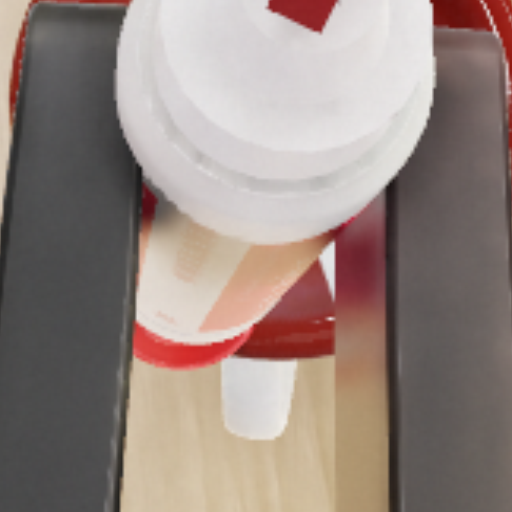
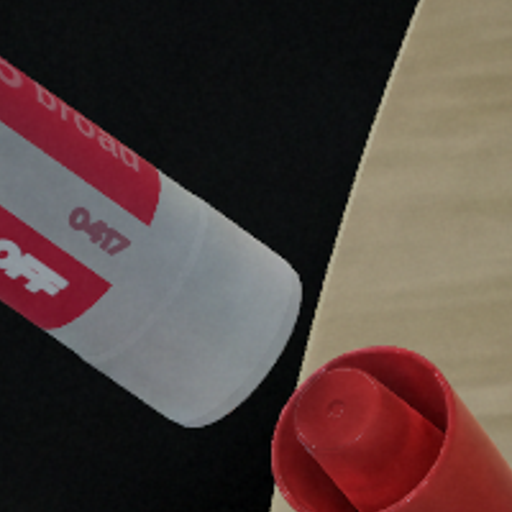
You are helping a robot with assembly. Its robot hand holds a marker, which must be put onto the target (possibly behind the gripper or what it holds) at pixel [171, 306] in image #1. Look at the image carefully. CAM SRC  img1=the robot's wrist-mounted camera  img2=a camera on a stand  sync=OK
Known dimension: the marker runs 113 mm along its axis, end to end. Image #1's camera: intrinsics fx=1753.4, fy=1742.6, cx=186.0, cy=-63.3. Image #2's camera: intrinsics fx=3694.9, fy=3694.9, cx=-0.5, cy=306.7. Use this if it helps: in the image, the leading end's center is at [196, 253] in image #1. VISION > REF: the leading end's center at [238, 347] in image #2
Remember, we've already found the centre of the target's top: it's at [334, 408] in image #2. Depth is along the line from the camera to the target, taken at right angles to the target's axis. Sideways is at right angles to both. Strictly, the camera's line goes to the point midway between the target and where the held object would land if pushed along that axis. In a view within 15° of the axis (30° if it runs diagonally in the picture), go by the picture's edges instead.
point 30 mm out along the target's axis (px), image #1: [126, 419]
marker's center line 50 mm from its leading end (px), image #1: [227, 178]
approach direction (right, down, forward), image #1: [0.12, -0.13, 0.98]
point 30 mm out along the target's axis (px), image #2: [176, 259]
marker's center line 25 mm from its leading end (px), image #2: [31, 201]
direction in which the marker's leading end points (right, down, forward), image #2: [0.77, 0.53, 0.36]
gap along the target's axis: 6 mm
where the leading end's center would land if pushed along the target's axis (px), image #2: [269, 376]
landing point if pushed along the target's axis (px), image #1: [203, 235]

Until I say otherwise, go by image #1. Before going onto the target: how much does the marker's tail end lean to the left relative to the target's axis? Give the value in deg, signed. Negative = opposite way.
0

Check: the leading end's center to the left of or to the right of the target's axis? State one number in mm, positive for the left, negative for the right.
0

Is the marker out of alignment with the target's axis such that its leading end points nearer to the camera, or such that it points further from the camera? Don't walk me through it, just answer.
further

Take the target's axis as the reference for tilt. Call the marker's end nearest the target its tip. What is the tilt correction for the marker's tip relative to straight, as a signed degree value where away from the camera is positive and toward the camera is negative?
-26°

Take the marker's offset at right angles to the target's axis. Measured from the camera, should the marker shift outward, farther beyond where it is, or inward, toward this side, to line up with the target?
Outward

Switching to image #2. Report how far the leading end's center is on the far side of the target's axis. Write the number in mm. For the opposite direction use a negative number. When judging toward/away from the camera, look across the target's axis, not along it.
8

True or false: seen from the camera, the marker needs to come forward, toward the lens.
True
